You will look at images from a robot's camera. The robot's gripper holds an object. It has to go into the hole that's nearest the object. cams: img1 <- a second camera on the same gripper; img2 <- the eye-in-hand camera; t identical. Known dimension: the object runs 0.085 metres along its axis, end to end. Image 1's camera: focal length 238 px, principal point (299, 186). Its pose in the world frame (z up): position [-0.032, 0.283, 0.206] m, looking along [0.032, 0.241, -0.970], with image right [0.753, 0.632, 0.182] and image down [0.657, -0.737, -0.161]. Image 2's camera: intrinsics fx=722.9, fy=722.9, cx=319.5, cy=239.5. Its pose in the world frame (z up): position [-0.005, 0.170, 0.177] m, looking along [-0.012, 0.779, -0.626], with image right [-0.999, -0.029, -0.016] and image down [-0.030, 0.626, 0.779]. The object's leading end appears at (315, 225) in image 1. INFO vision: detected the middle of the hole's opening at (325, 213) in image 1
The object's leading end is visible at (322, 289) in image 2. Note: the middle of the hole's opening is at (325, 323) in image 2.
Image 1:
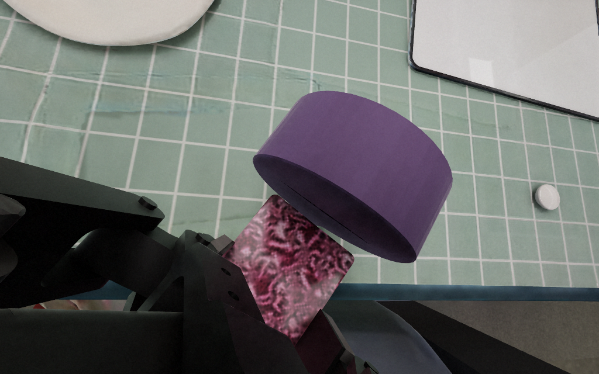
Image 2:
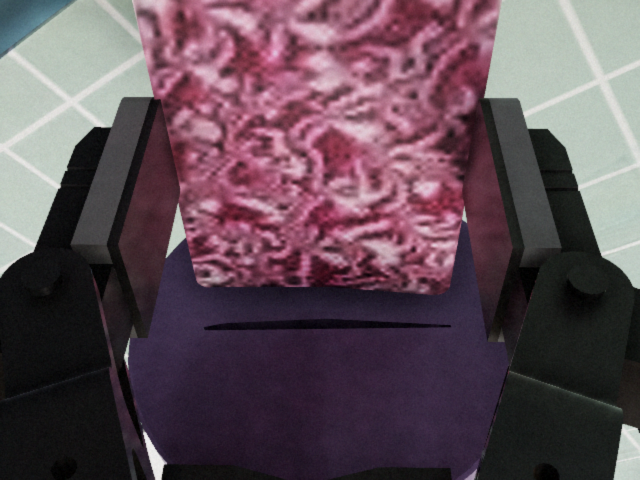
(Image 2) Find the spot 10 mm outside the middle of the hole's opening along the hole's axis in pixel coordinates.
(322, 299)

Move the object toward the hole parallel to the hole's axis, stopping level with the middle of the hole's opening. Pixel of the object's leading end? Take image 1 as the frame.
(322, 213)

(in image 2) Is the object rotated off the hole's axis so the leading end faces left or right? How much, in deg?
Left, 4°

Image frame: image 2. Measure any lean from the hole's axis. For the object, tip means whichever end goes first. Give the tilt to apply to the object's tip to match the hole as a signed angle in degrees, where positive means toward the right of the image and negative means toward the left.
+4°

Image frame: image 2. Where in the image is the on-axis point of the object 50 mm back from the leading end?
(319, 107)

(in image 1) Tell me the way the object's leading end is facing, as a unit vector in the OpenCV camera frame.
[0.61, -0.77, 0.17]

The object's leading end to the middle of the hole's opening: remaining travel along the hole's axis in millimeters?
7.2 mm

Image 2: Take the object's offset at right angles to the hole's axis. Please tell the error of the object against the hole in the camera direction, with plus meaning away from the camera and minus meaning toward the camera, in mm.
+4.6 mm

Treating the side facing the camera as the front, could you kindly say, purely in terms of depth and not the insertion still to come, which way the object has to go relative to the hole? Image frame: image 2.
Toward the front

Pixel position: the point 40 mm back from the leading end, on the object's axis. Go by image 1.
(267, 289)

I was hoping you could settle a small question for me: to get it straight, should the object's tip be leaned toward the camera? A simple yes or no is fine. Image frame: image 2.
No

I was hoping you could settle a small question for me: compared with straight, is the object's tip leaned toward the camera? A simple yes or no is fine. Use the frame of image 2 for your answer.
Yes

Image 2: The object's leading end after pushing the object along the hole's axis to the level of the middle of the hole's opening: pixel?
(324, 306)

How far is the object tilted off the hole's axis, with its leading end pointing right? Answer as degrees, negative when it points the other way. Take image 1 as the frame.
4

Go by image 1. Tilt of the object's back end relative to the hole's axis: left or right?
Left

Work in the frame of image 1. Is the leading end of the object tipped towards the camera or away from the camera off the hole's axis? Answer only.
Towards

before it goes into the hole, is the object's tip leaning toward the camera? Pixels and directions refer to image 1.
yes
